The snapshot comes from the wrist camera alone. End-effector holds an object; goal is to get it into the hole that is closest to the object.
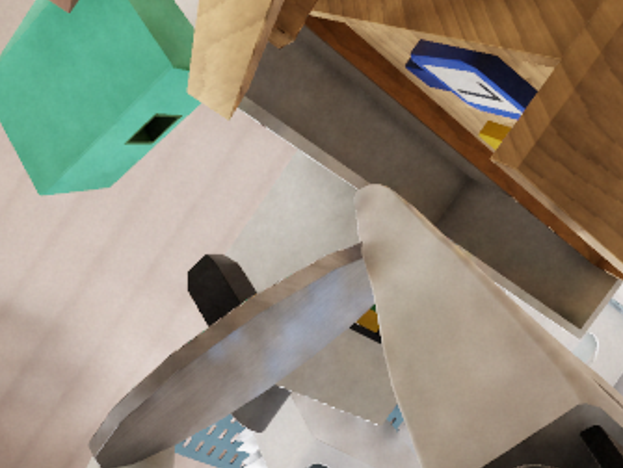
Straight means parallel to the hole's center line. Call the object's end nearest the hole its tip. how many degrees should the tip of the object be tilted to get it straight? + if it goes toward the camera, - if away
+13°
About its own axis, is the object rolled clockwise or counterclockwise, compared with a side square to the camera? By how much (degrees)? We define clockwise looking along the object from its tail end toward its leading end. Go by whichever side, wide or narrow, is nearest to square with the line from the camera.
29° counterclockwise
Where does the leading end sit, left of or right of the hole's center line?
left
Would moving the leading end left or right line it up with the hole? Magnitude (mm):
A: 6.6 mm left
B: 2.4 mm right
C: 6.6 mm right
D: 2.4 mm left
C
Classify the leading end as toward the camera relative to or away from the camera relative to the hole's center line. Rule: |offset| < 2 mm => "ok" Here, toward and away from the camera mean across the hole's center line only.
ok
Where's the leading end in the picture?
(204, 262)
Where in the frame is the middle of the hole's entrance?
(153, 129)
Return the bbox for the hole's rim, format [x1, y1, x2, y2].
[127, 115, 178, 142]
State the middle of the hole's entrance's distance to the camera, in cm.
14.3 cm
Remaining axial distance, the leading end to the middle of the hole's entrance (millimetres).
35.4 mm
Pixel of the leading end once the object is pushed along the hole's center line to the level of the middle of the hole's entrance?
(131, 143)
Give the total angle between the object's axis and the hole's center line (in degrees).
13
